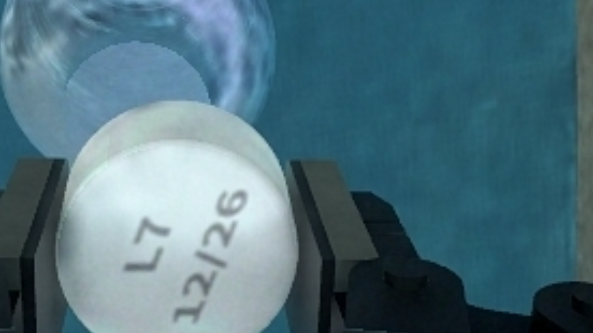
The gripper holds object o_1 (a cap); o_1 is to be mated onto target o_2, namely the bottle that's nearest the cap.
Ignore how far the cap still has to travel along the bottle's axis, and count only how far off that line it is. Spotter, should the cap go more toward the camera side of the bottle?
Yes

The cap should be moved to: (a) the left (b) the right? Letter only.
a
